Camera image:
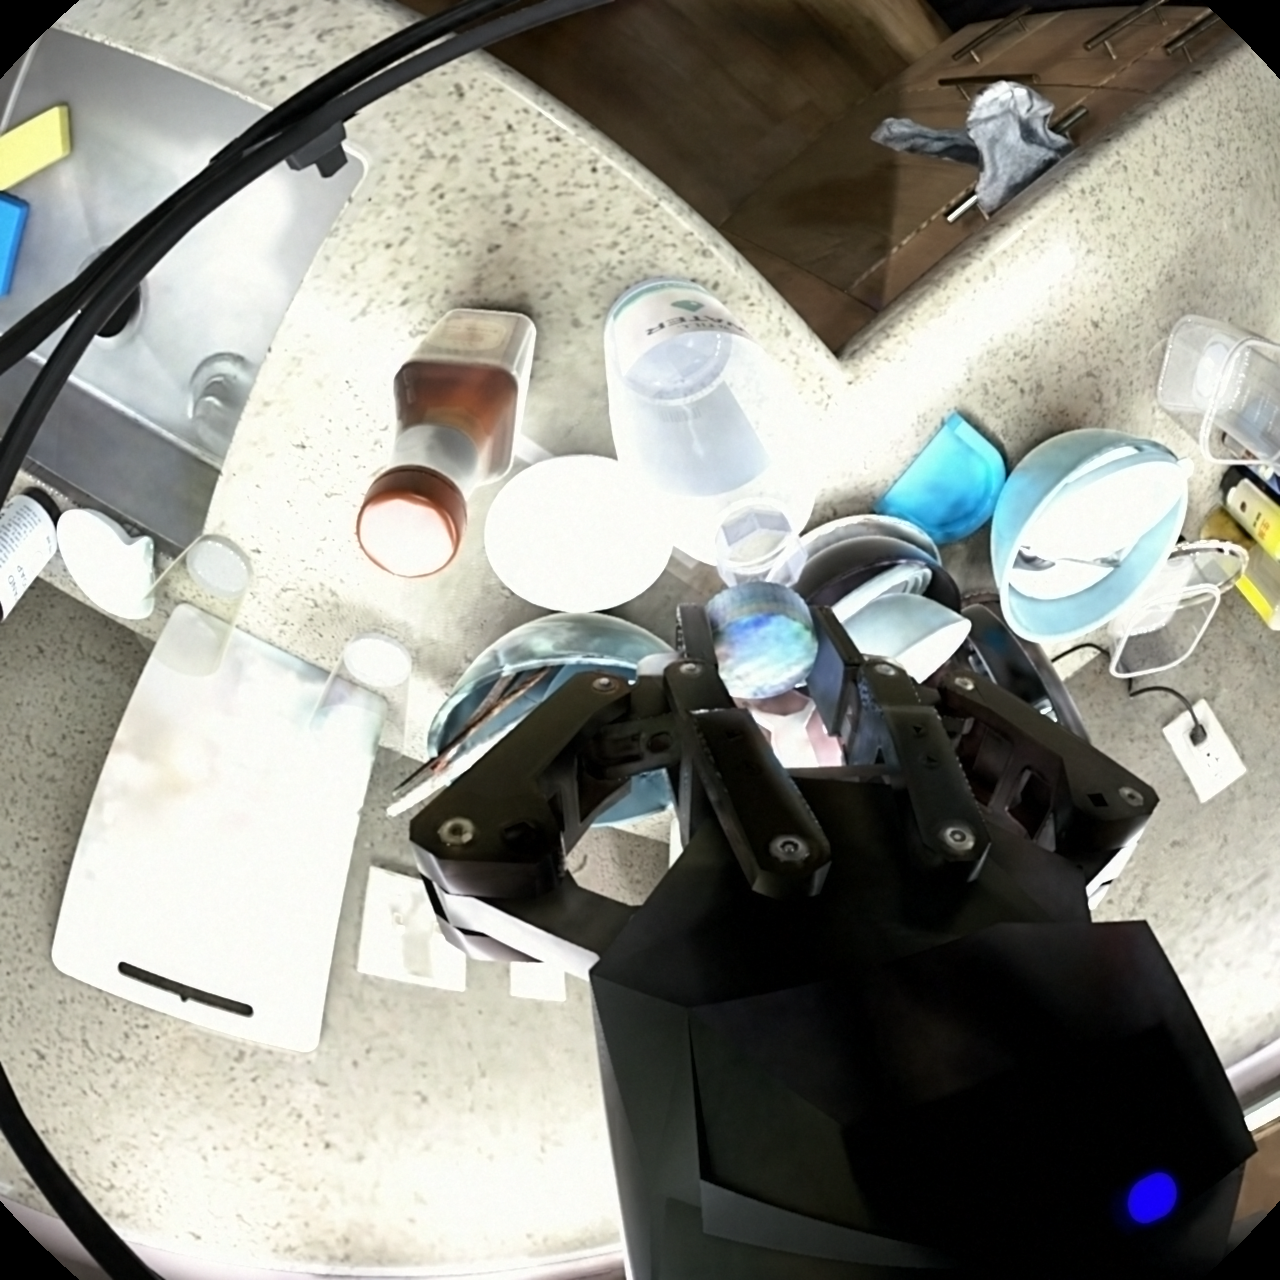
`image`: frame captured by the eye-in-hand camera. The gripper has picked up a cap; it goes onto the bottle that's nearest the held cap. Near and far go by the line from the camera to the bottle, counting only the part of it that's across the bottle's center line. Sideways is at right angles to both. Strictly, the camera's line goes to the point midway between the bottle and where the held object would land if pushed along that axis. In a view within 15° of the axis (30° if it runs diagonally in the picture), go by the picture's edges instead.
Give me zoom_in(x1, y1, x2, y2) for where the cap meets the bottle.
zoom_in(610, 480, 860, 730)
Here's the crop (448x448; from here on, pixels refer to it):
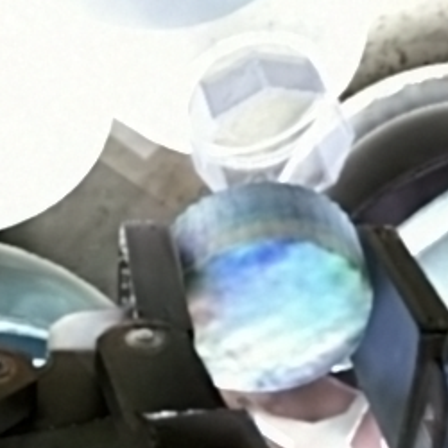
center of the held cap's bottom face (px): (258, 262)
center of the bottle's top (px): (276, 152)
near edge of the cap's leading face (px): (230, 184)
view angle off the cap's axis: 41°
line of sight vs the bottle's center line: 41°
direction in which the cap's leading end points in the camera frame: [0.01, -0.66, 0.75]
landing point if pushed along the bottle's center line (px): (236, 194)
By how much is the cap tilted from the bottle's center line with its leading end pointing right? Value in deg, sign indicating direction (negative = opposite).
4
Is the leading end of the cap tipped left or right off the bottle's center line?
right
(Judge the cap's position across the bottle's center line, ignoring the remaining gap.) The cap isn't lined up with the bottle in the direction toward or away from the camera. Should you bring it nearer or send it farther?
Nearer
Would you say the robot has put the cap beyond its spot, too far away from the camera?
Yes
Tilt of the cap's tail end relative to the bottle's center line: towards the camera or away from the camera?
towards
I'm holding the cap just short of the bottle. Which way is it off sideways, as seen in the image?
Left.
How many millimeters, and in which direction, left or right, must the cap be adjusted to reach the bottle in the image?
8.8 mm, right
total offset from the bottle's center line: 10.8 mm
